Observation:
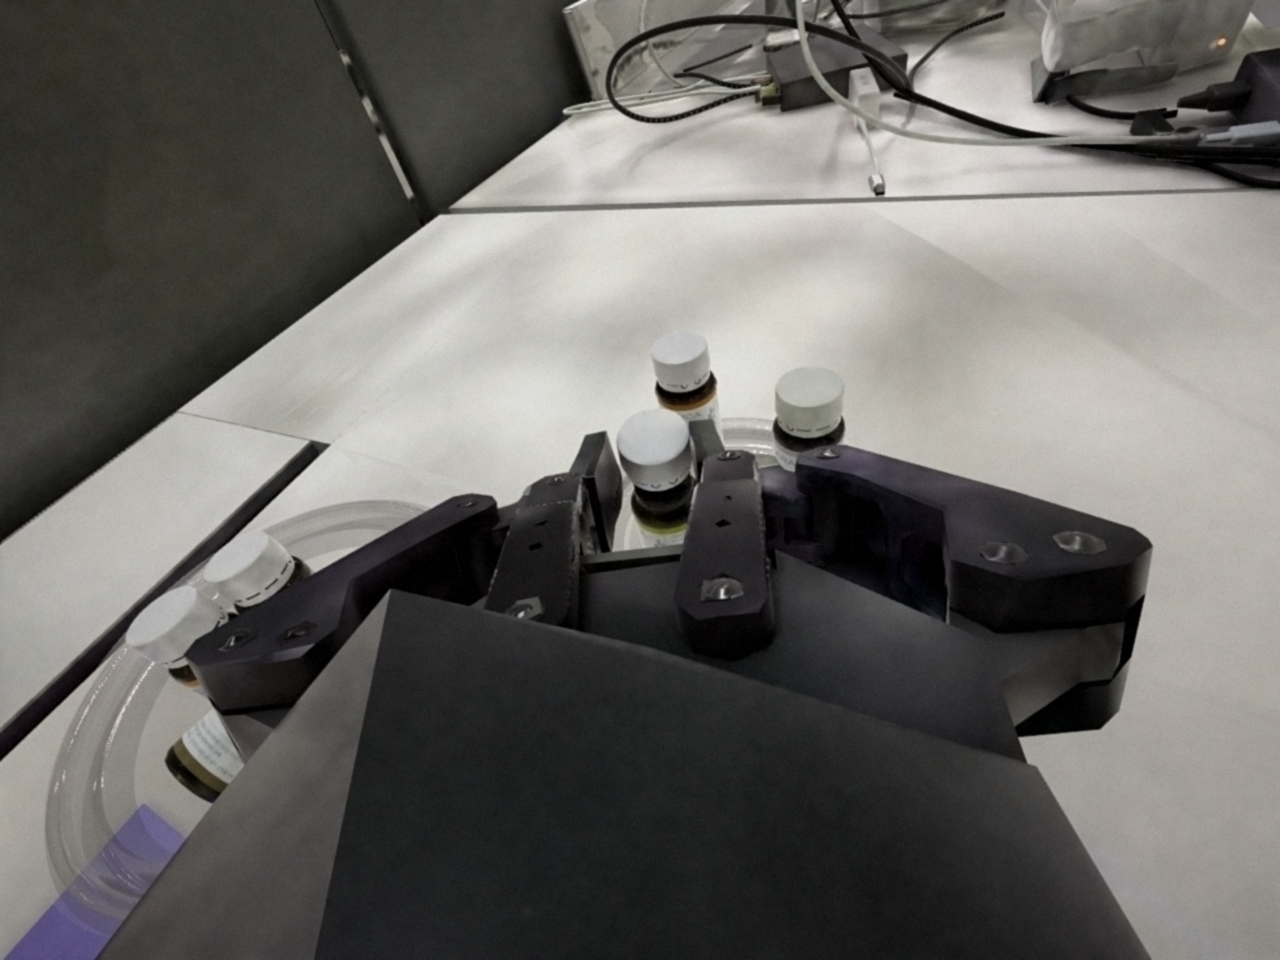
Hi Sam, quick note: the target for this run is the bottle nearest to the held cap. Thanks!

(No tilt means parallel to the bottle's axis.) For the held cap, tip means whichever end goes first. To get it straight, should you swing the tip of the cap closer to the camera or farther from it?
closer
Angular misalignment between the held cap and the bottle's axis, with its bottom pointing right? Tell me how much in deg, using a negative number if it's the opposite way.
-1.5
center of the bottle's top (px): [661, 477]
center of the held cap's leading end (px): [658, 463]
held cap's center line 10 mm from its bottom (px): [654, 442]
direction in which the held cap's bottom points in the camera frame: [0.15, 0.57, 0.81]
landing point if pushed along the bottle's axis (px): [661, 477]
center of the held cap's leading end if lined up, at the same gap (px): [657, 462]
